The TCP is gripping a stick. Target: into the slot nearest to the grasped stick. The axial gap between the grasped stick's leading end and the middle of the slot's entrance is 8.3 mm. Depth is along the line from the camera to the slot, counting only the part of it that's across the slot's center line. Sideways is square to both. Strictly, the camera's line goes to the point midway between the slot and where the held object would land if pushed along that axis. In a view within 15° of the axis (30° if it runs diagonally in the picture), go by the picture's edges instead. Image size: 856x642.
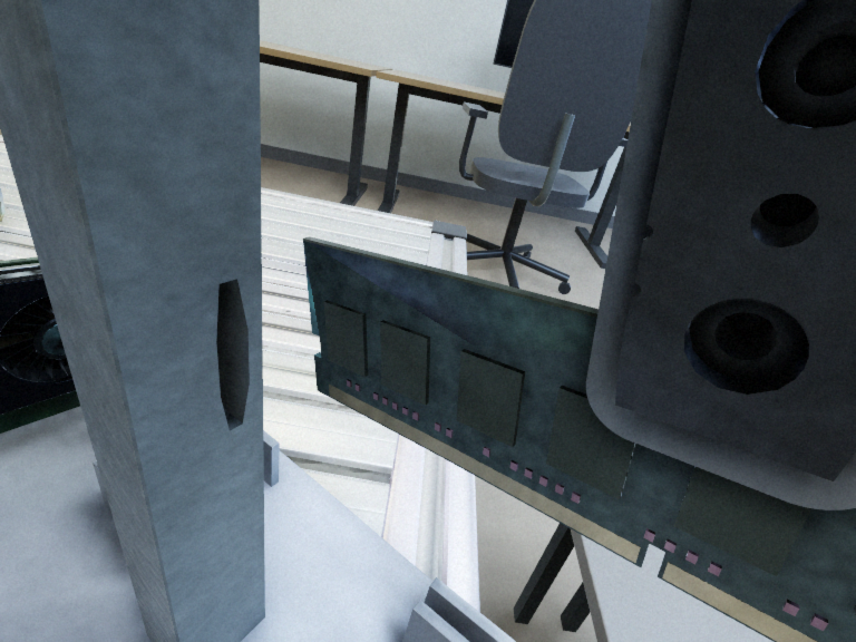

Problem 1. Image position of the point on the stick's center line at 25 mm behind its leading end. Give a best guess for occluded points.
(418,362)

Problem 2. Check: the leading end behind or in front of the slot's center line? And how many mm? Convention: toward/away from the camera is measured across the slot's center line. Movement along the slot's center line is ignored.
0.4 mm behind

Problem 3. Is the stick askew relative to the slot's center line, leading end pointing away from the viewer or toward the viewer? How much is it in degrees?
10° away

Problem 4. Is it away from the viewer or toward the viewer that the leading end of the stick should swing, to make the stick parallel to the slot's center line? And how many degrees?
10° toward

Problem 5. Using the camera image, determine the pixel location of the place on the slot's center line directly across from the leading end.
(263,383)

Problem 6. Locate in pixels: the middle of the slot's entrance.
(234,361)

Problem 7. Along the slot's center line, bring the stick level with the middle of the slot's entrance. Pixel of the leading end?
(283,300)

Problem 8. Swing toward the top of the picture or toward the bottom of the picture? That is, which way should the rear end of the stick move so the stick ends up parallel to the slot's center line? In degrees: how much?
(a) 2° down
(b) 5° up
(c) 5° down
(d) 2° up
c

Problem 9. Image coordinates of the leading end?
(313,318)

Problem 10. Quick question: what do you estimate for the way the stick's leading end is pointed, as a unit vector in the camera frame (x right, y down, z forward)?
[-0.79, -0.27, 0.55]
